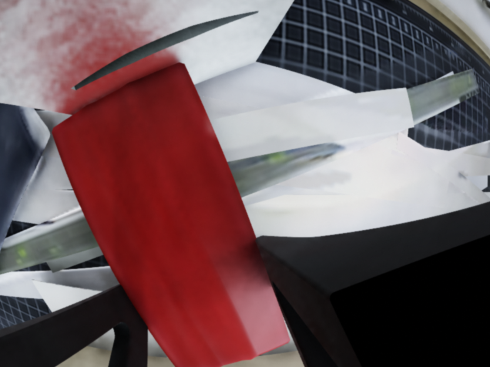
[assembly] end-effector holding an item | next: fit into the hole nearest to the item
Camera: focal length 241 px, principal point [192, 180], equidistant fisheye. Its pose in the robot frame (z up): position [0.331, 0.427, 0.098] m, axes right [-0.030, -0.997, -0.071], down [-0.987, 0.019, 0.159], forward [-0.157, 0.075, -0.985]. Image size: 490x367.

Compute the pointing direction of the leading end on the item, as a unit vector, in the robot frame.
[0.93, 0.36, -0.02]
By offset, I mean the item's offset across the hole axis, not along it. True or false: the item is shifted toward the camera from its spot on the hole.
False
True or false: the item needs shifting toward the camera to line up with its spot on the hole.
True
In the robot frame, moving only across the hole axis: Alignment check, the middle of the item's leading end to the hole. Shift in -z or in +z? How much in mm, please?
+z, 15 mm
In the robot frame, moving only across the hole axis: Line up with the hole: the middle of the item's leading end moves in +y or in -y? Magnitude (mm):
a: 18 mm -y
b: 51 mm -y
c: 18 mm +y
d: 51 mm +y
a
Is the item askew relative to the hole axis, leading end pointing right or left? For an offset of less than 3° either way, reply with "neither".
neither
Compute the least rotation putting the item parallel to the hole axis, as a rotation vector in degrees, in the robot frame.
[0, -1, -1]
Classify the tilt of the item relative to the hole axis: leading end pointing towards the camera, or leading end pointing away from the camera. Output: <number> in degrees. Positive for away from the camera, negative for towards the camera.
1
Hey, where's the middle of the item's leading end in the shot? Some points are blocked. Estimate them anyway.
[111, 94]
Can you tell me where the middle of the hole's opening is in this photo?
[163, 43]
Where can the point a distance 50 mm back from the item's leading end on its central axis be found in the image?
[181, 258]
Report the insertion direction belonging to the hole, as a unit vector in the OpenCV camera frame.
[-0.38, -0.92, -0.12]
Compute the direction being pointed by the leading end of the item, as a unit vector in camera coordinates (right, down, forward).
[-0.39, -0.92, -0.10]
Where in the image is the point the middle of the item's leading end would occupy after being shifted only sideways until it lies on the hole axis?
[163, 44]
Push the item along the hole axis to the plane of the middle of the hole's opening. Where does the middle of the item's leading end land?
[110, 93]
